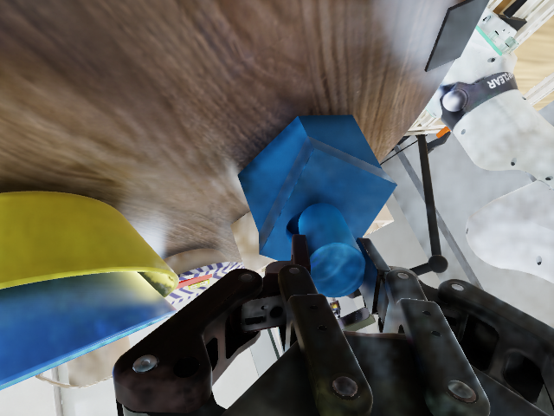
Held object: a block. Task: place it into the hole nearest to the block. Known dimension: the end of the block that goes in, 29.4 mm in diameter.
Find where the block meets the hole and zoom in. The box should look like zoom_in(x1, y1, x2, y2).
zoom_in(230, 160, 410, 340)
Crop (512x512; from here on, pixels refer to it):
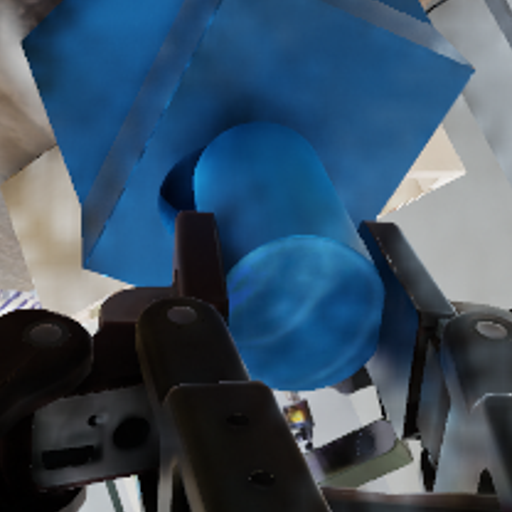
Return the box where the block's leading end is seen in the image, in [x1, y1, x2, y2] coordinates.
[193, 121, 322, 240]
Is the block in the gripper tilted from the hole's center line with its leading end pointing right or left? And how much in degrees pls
right, 1.1°
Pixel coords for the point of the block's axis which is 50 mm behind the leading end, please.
(291, 288)
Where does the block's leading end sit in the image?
(257, 182)
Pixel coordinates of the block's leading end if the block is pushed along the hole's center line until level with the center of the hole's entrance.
(253, 170)
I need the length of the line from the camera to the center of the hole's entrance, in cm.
21.5 cm
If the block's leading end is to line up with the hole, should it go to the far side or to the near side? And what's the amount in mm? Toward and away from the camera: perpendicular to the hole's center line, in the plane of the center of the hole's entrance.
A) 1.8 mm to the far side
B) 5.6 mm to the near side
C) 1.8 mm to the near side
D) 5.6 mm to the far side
D
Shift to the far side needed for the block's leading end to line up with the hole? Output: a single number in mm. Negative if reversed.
5.6
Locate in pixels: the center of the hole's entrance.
(222, 200)
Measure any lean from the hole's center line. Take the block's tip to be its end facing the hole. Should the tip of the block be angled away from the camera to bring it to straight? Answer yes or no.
no
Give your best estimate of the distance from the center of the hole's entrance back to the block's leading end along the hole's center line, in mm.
5.4 mm
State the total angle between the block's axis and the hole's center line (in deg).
9.5°
